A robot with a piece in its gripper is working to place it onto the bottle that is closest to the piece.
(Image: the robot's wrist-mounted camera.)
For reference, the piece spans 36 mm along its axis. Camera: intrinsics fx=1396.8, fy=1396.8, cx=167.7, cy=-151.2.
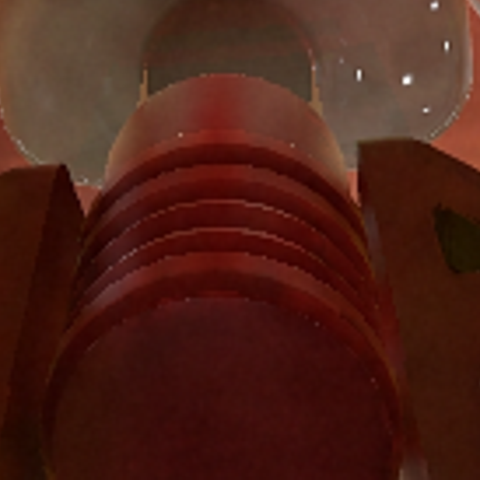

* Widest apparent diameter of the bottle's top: 209 px
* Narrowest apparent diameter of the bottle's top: 199 px
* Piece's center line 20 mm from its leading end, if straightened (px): (224, 284)
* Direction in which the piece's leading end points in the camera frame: [0.05, -0.20, 0.98]
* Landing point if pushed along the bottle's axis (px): (226, 170)
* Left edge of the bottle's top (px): (124, 169)
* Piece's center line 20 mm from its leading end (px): (223, 306)
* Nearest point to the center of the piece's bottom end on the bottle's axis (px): (228, 186)

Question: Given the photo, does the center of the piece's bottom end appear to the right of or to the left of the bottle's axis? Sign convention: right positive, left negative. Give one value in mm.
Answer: -0.2
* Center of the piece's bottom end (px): (226, 184)

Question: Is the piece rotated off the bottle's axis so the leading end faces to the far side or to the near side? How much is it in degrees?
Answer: 5 degrees to the near side

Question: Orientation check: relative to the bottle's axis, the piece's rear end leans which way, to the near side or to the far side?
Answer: Far side
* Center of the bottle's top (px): (228, 172)

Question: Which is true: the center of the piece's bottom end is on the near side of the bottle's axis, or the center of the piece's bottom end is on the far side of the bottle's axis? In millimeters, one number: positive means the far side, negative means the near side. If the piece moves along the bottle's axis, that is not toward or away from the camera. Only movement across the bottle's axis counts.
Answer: -0.2
